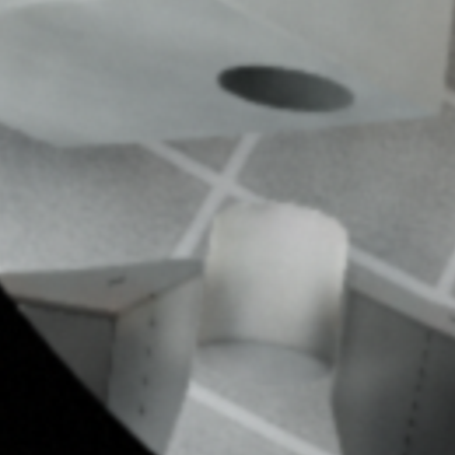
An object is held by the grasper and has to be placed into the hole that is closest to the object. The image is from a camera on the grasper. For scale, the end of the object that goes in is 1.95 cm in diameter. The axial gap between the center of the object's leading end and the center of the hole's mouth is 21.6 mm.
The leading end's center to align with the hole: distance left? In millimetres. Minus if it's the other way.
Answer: 2.7
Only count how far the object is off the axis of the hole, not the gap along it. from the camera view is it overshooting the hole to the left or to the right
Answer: to the right
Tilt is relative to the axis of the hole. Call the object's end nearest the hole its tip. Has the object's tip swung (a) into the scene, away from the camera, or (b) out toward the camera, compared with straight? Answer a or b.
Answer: a
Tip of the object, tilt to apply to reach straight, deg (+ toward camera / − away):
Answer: 13°
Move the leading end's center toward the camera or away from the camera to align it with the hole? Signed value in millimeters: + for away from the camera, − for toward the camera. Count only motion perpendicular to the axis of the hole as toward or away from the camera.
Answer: 0.0
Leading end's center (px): (280, 230)
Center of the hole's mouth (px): (285, 90)
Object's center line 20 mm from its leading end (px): (262, 357)
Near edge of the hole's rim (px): (288, 68)
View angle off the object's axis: 65°
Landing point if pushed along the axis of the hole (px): (303, 92)
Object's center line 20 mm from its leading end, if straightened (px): (258, 364)
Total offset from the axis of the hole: 2.7 mm
